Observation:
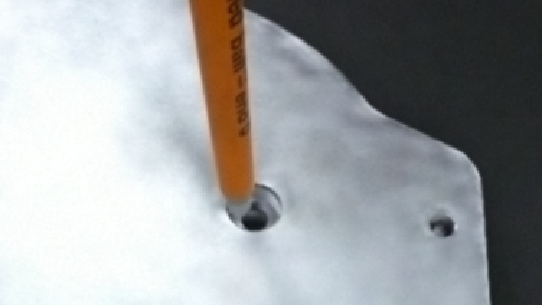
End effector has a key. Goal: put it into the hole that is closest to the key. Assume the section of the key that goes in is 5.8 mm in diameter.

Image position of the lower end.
(239,208)
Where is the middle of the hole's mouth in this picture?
(254,207)
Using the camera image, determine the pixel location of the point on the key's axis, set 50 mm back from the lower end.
(223,68)
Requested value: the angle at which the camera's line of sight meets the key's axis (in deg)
28°
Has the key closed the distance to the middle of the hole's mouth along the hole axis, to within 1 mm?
No
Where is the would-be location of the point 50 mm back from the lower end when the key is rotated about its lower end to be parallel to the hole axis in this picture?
(233,74)
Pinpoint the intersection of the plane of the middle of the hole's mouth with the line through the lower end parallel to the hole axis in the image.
(239,219)
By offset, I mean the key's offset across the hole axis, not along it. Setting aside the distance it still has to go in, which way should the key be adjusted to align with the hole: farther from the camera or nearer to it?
Farther
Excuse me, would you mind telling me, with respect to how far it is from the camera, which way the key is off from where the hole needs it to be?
Too near the camera
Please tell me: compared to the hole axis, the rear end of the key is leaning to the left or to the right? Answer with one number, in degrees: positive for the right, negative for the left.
-2
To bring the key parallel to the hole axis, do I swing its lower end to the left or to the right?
Left
